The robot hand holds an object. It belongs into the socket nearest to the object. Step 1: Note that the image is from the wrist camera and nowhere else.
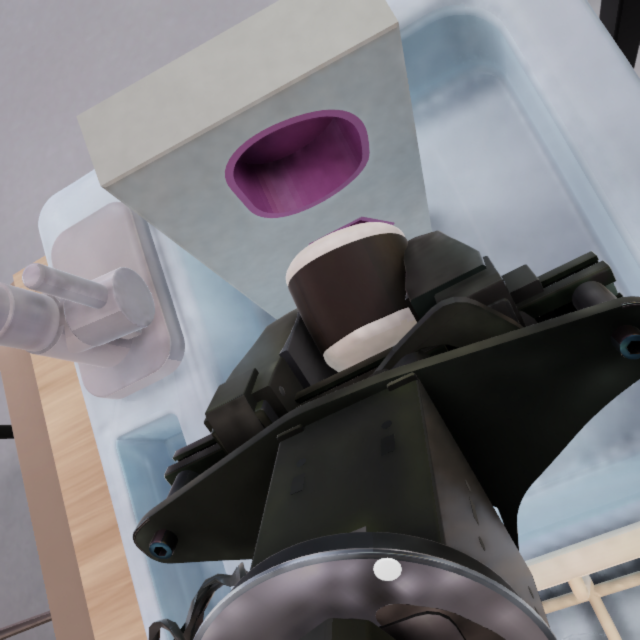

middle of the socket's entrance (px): (299, 168)
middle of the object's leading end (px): (339, 251)
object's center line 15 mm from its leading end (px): (361, 297)
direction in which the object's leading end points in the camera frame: [-0.39, -0.87, 0.29]
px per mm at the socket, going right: 3.4
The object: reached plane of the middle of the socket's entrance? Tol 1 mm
no
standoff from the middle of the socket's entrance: 30.3 mm
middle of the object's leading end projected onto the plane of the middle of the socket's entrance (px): (297, 165)
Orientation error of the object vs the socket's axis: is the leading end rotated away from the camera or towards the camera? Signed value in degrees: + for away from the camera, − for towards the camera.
-1
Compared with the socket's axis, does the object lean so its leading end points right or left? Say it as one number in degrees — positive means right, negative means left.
0
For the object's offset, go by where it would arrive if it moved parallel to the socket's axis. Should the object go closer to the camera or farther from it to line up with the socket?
Farther
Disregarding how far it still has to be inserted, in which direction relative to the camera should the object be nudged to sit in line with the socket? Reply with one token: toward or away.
away
